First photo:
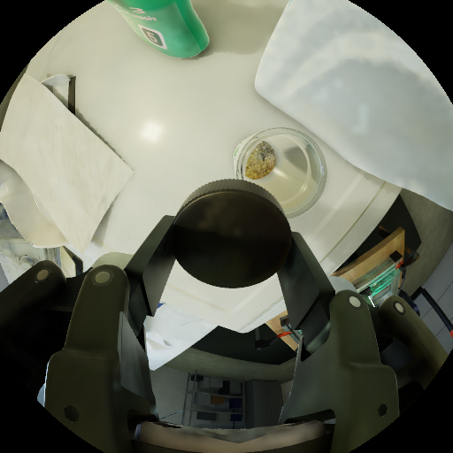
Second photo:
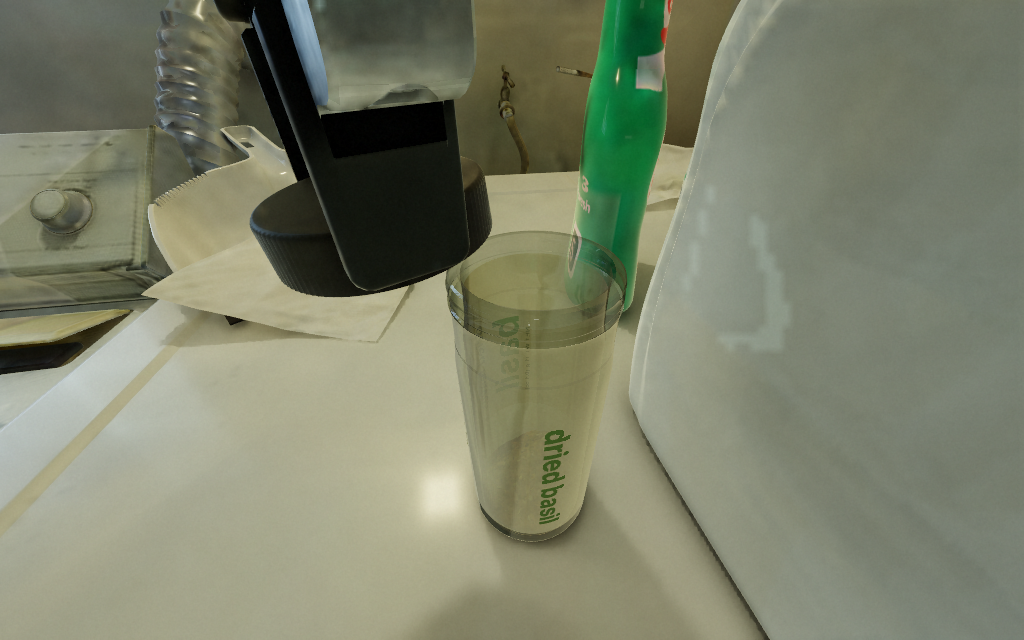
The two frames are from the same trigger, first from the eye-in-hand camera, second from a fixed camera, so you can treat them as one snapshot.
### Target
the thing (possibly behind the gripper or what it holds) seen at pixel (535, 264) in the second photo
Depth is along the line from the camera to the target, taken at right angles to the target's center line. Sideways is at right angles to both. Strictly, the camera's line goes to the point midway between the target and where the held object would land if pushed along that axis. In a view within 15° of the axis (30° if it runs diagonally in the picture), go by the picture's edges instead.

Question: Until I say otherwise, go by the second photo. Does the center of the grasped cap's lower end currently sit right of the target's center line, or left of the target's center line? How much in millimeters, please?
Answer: Left, 35 mm
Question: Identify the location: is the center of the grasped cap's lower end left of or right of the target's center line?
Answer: Left
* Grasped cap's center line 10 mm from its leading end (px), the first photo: (230, 245)
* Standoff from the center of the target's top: 7 mm
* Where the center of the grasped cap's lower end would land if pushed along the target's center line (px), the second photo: (395, 262)
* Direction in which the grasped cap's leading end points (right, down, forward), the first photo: [0.05, -0.52, 0.85]
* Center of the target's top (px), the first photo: (286, 175)
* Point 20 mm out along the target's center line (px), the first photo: (302, 185)
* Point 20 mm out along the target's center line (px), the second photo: (537, 183)
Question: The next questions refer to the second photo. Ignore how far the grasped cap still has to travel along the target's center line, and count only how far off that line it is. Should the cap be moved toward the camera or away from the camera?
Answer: toward the camera
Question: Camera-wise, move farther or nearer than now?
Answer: Nearer
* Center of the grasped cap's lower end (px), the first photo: (231, 232)
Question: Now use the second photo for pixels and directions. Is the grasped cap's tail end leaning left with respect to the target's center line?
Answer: Yes
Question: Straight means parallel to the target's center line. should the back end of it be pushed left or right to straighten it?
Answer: right
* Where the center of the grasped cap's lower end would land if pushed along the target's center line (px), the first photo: (231, 225)
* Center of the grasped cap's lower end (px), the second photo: (390, 237)
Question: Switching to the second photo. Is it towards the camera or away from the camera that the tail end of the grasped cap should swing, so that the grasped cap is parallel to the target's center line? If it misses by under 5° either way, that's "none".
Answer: none
